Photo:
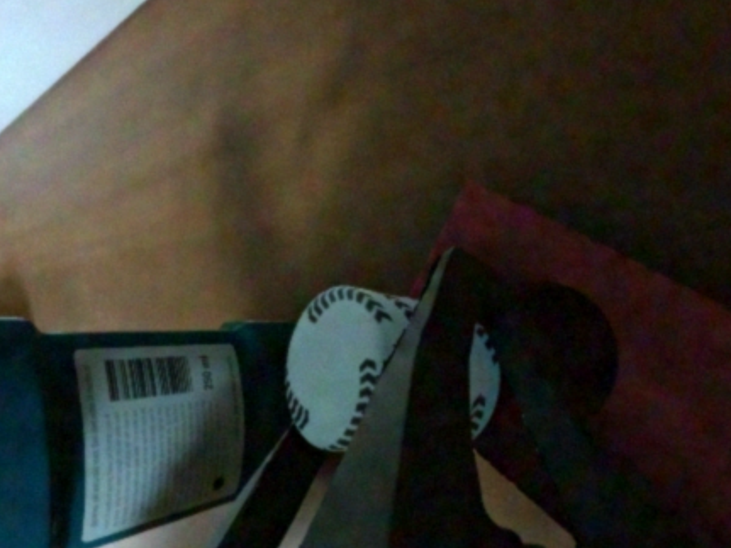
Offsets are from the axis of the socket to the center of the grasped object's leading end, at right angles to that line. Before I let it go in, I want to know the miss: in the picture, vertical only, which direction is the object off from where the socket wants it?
Down

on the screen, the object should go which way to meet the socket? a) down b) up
b

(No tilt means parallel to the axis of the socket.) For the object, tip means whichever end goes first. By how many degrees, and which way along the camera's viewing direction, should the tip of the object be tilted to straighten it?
8° away from the camera

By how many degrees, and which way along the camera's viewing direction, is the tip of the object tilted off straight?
8° toward the camera

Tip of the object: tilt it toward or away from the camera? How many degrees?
Away, 8°

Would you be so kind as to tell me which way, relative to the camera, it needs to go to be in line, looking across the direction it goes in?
Toward the camera

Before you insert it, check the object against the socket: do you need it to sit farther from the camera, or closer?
Closer

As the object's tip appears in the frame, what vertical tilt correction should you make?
Tip tilted up
